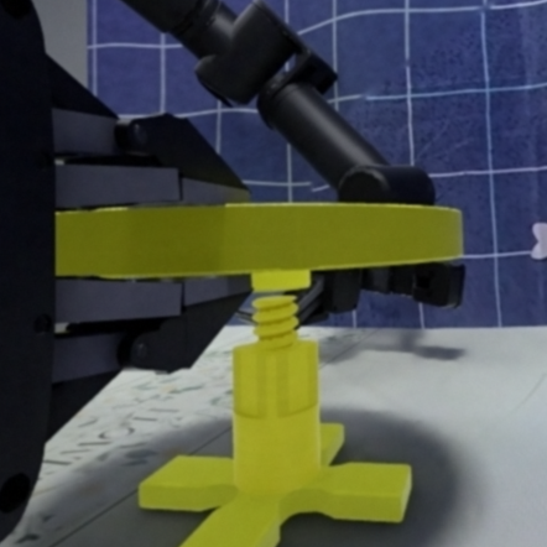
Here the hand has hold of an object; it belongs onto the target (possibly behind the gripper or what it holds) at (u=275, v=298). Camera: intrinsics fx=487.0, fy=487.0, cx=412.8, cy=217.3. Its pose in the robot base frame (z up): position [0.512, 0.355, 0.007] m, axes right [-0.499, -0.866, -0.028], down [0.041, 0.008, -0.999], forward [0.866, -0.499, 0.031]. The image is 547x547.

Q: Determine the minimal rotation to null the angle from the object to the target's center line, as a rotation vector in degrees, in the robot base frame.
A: [0, -1, 0]
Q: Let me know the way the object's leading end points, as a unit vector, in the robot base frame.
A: [-0.02, 0.00, -1.00]
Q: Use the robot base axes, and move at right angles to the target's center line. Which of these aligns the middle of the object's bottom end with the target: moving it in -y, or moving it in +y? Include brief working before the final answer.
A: Move right ≈ 3.5 mm, along [-0.23, -0.97, 0.00]
Move away from the camera ≈ 2.0 mm, along [0.97, -0.23, 0.00]
y: 3.5 × -0.97 + 2.0 × -0.23 = -3.9 mm
Answer: -y
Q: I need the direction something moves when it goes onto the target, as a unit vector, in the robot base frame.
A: [0.00, 0.00, -1.00]
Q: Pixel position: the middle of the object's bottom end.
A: (267, 288)
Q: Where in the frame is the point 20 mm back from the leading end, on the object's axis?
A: (266, 247)
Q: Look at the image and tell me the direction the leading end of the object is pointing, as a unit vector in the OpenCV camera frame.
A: [0.03, 1.00, -0.05]
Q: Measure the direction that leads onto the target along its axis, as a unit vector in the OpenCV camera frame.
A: [0.03, 1.00, -0.03]
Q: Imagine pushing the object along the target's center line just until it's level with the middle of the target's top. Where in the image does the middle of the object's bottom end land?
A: (267, 299)
